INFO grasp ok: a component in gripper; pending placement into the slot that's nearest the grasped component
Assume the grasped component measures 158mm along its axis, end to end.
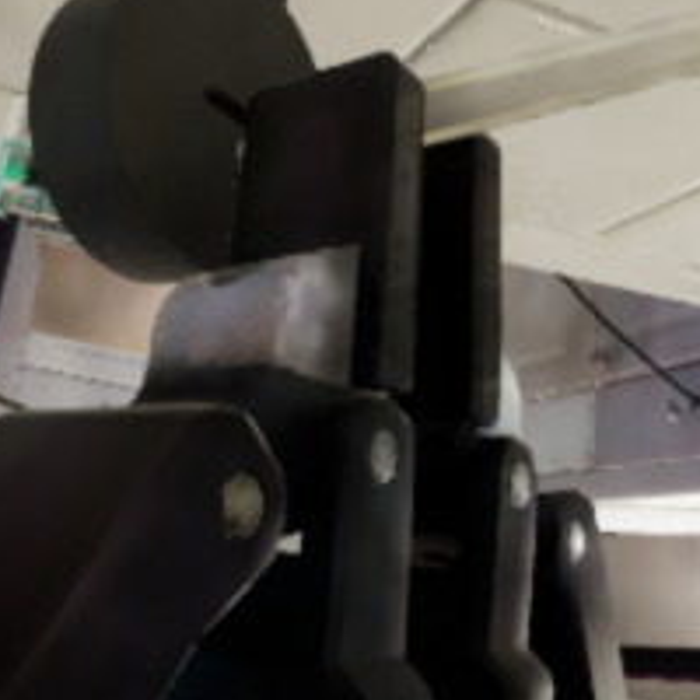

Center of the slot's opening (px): [231, 108]
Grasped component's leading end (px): [242, 157]
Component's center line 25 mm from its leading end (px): [396, 120]
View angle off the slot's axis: 50°
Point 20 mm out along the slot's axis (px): [348, 80]
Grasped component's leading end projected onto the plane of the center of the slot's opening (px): [230, 159]
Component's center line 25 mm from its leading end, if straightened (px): [397, 126]

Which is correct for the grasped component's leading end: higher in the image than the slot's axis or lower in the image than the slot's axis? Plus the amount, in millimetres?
6.9 mm lower

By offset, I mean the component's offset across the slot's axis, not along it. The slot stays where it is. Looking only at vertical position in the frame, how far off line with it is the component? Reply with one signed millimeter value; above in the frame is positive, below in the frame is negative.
-6.9 mm
